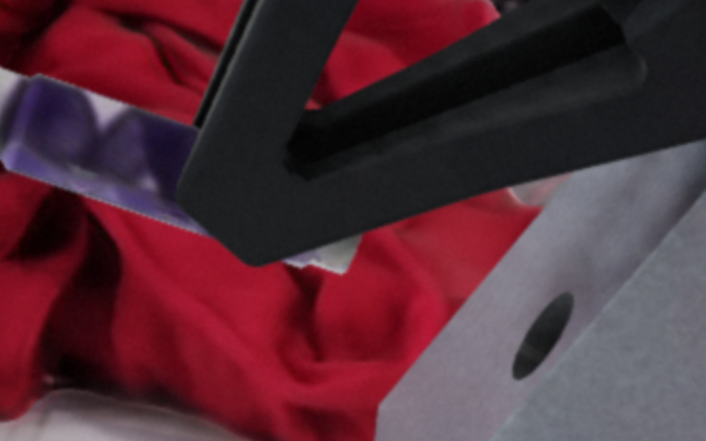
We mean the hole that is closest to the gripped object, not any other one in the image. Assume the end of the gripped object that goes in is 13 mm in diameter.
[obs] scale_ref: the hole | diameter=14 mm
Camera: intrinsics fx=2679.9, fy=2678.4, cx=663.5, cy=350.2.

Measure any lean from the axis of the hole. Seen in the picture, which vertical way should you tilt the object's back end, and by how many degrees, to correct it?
Up, 14°
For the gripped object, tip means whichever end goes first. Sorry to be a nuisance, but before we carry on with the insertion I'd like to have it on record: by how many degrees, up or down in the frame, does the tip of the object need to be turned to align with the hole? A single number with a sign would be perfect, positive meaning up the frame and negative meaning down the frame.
-14°
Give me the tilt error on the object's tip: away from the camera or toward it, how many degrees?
Toward the camera, 4°
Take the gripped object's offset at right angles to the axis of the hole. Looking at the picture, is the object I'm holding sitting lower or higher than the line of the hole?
lower
